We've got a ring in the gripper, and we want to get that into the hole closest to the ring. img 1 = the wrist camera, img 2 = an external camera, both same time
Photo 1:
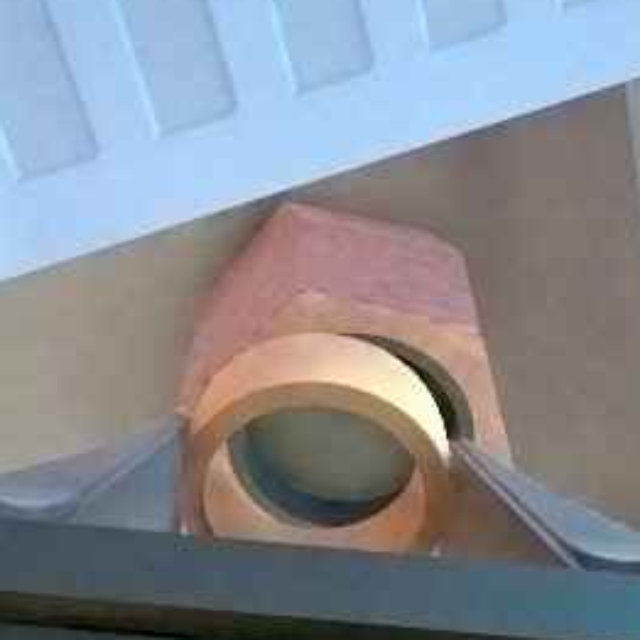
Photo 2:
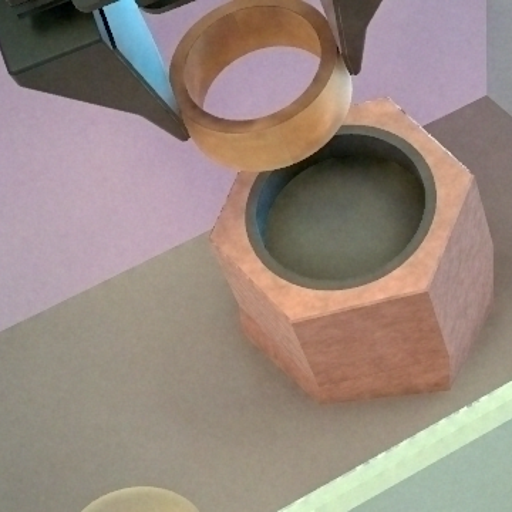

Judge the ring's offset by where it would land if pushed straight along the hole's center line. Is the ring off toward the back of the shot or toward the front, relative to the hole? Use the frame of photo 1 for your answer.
Toward the front
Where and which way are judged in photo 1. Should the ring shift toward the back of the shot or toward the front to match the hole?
Toward the back
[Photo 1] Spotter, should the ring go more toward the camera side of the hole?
No
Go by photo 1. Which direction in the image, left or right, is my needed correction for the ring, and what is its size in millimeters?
Right, 5.6 mm
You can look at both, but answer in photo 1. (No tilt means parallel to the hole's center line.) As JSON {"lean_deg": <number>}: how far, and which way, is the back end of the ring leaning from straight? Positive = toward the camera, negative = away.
{"lean_deg": 2.4}
